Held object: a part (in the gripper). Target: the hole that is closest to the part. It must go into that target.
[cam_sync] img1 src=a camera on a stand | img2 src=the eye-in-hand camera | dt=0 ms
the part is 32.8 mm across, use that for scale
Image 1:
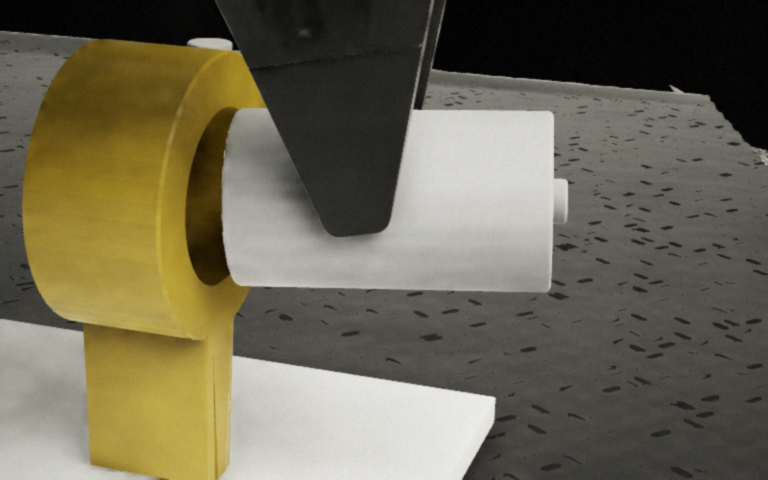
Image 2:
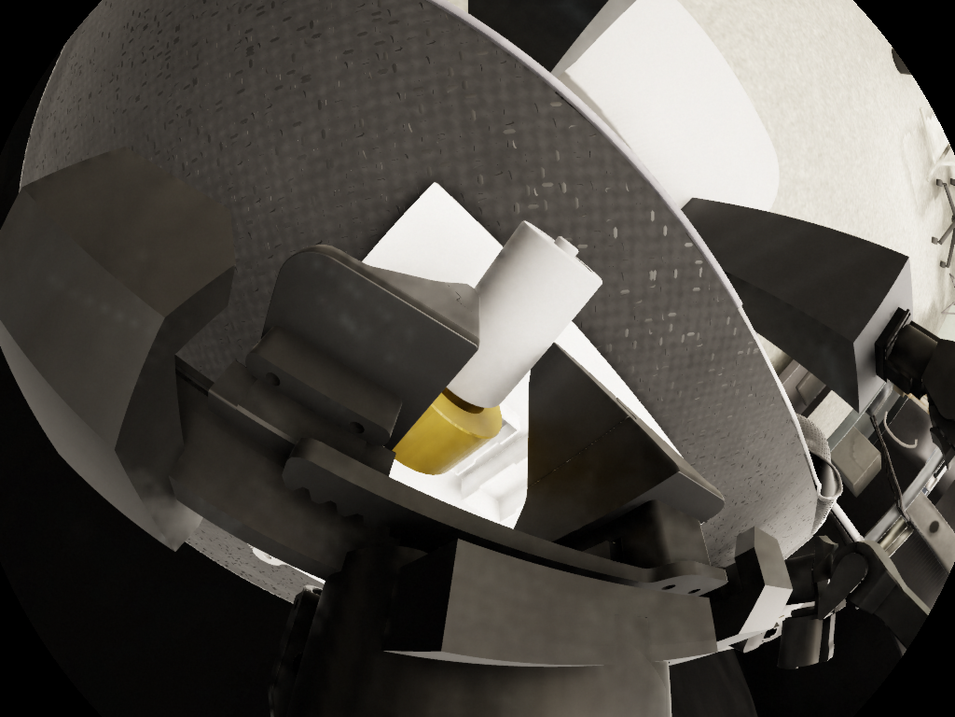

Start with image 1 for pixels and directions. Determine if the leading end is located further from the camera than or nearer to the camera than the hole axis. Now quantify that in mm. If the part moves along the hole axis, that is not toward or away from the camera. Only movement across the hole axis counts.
Nearer, 2.9 mm

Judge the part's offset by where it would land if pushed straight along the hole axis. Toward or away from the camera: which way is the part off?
Toward the camera

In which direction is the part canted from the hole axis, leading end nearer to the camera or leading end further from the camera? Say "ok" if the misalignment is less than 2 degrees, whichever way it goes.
Nearer

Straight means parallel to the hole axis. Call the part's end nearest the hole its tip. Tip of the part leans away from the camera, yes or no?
No
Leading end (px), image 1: (236, 197)
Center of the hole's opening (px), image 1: (222, 196)
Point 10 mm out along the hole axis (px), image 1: (272, 202)
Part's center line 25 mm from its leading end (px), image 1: (369, 199)
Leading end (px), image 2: (466, 376)
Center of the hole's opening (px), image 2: (453, 377)
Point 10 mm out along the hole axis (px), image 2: (472, 360)
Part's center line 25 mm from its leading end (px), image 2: (505, 326)
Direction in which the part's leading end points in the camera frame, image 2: [-0.55, 0.72, 0.42]
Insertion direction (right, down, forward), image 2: [-0.71, 0.63, 0.31]
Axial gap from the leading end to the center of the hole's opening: 4.0 mm
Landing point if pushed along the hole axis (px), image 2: (458, 382)
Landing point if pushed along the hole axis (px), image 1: (217, 194)
